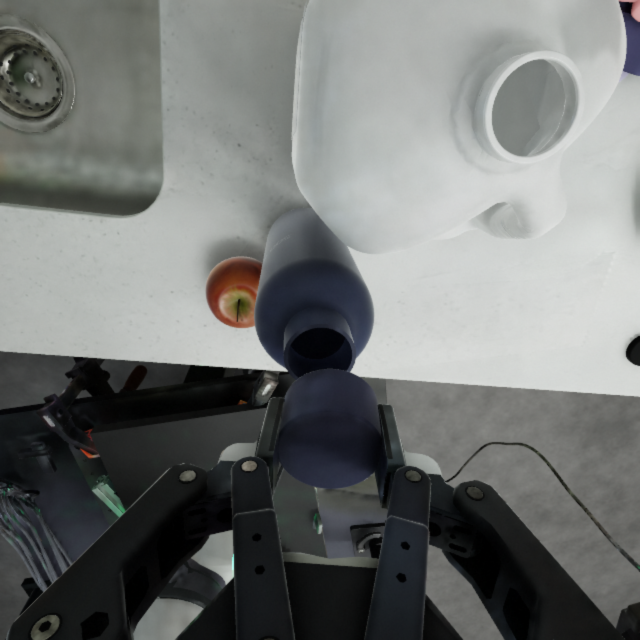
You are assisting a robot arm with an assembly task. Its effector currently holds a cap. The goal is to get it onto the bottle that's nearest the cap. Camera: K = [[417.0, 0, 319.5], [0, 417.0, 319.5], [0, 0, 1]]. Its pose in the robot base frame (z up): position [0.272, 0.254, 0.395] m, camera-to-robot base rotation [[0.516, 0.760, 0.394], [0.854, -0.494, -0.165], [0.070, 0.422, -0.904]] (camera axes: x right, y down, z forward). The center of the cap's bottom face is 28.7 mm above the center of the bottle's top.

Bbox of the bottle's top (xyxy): [283, 324, 356, 387]
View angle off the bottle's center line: 30.3°
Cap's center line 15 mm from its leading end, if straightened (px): (334, 428)
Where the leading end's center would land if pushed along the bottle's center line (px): (325, 372)

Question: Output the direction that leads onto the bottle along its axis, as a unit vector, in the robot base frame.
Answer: [0.00, 0.00, -1.00]

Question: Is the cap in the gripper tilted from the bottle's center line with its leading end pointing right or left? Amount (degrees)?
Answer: 6.6° right

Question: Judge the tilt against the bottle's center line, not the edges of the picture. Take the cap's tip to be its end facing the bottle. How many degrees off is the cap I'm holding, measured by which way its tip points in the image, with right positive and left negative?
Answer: 6.6°

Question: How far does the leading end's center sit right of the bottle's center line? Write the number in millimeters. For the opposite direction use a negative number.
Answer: 1.6

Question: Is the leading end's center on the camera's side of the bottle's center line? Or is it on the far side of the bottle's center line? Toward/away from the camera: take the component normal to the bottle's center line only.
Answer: Far side

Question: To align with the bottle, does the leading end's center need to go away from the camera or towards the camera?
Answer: Towards

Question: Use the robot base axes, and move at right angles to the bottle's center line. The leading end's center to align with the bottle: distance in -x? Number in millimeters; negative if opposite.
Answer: 9.4

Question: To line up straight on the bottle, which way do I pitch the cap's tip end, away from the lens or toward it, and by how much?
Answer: Away from the lens, 2.2°

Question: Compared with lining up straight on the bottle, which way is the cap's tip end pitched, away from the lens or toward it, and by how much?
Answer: Toward the lens, 2.2°

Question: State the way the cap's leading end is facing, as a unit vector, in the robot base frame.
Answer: [0.01, 0.12, -0.99]
